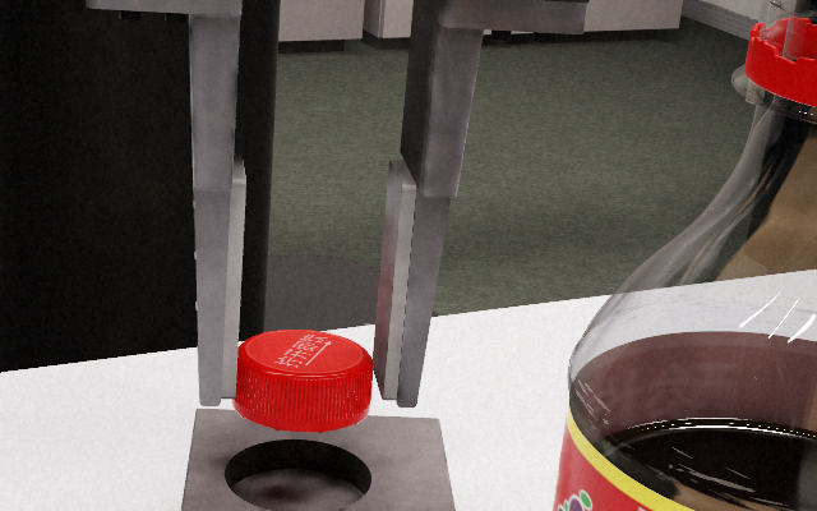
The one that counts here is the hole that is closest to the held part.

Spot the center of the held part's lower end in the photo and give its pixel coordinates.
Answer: (300, 405)
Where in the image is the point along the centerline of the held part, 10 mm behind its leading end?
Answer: (303, 362)
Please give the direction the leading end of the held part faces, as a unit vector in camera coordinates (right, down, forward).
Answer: [-0.09, 0.95, 0.30]
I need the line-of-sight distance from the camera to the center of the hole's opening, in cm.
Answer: 32.0 cm
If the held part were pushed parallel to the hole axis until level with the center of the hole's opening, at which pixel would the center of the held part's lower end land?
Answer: (297, 465)
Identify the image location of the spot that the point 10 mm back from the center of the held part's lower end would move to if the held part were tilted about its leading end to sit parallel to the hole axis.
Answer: (303, 363)
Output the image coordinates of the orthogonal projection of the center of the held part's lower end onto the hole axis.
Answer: (302, 414)
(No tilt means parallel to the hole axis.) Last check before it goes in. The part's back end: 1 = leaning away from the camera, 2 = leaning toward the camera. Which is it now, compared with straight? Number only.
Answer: 1
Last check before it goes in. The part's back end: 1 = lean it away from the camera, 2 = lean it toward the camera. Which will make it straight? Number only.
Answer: 2
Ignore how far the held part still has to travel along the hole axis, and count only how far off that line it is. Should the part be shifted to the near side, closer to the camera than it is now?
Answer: Yes
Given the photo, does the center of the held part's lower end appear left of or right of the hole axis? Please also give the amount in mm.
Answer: left, 0.4 mm
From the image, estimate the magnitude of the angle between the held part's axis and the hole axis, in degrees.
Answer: 4 degrees
